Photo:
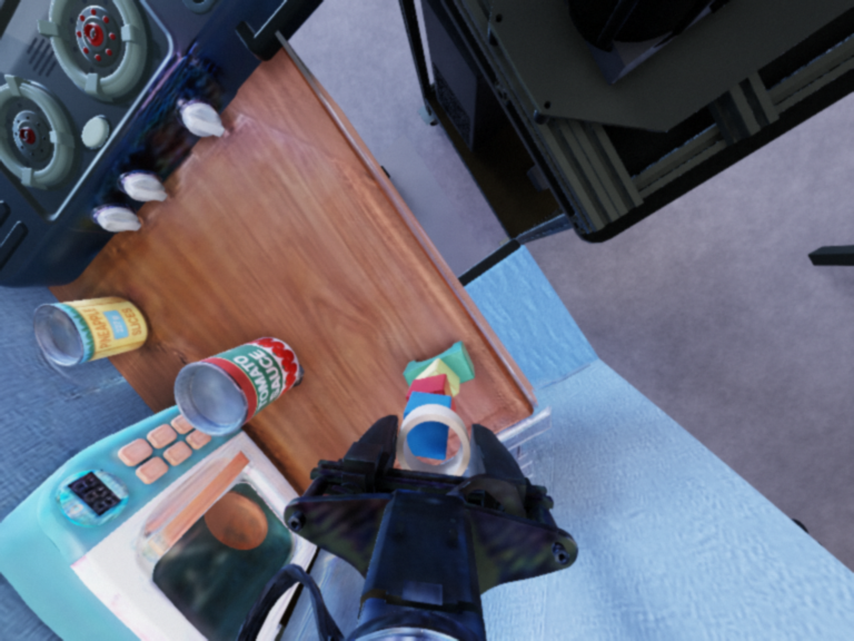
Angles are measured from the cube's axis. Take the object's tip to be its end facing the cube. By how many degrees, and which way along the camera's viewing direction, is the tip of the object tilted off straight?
10° away from the camera
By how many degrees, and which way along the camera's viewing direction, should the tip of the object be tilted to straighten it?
10° toward the camera
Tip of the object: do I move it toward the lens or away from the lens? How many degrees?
Toward the lens, 10°
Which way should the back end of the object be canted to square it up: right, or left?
It should be canted left.
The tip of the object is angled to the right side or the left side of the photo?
It is angled to the left side.
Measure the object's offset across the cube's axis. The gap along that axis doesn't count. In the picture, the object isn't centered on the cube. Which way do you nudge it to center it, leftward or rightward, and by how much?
Leftward, 5.5 mm
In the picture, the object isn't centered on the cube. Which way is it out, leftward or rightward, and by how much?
Rightward, 5.5 mm
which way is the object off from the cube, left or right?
right
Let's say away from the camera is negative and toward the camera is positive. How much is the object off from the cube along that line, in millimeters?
+5.8 mm
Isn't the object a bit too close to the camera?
Yes
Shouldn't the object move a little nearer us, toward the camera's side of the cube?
No
